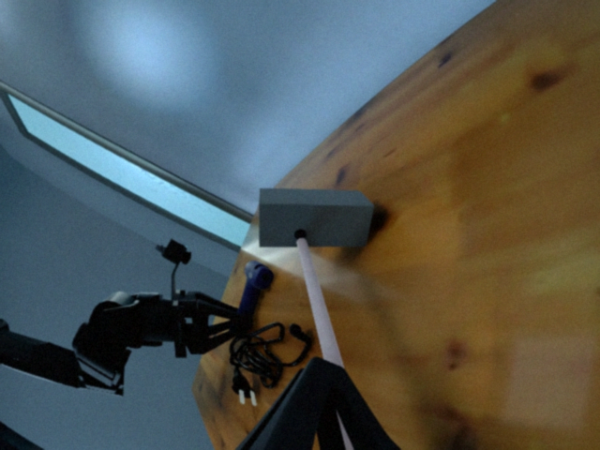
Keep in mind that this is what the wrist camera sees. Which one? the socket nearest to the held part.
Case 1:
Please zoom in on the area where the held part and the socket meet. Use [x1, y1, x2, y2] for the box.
[250, 190, 350, 290]
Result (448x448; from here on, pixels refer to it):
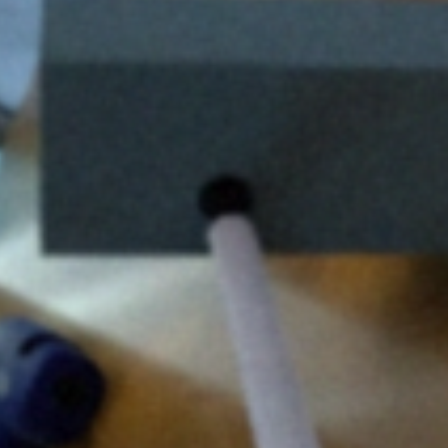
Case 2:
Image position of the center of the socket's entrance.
[225, 200]
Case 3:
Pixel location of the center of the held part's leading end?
[230, 233]
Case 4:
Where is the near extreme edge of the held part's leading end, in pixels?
[225, 214]
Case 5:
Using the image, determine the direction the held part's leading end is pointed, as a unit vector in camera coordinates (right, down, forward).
[-0.13, -0.44, 0.89]
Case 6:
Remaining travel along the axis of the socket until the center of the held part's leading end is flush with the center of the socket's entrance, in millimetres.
1.0 mm
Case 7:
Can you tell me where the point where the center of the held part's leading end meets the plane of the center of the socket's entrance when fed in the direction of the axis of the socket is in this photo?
[229, 229]
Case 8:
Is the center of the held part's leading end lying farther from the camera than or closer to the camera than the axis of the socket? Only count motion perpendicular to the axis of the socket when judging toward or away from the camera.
Farther
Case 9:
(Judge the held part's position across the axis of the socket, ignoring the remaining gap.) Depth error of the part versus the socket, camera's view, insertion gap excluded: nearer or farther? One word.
farther
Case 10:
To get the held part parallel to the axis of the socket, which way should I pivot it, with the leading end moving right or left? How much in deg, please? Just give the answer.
0°
